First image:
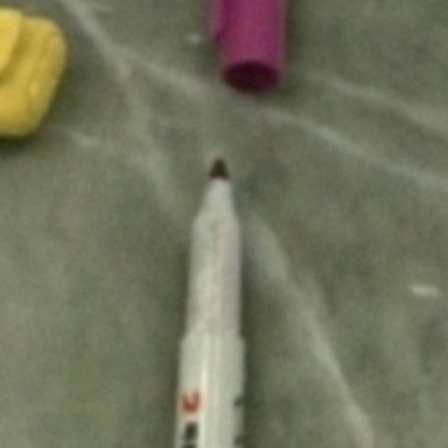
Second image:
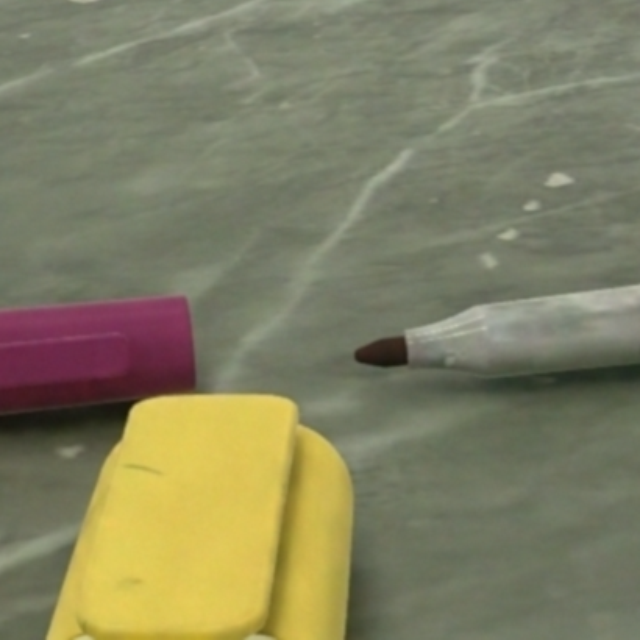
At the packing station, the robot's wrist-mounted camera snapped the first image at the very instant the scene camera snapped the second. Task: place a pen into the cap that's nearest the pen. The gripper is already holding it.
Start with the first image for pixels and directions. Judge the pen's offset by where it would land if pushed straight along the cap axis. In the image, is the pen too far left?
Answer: Yes

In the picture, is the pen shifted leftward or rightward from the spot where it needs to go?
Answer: It's shifted leftward.

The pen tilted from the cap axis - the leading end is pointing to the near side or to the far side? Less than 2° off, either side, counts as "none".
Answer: none

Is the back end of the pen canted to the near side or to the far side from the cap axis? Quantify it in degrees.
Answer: Near side, 1°

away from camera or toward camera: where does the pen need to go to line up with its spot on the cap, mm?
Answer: toward camera, 1.5 mm

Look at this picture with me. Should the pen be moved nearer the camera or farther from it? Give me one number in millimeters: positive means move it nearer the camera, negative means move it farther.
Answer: +1.5 mm
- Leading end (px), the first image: (219, 158)
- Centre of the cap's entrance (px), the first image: (251, 77)
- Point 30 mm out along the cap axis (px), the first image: (246, 218)
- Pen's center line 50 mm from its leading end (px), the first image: (209, 428)
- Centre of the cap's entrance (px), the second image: (190, 343)
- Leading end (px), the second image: (354, 356)
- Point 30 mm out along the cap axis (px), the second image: (460, 316)
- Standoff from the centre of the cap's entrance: 17.2 mm
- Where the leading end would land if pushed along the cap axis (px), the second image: (196, 372)
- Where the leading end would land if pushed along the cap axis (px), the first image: (223, 80)
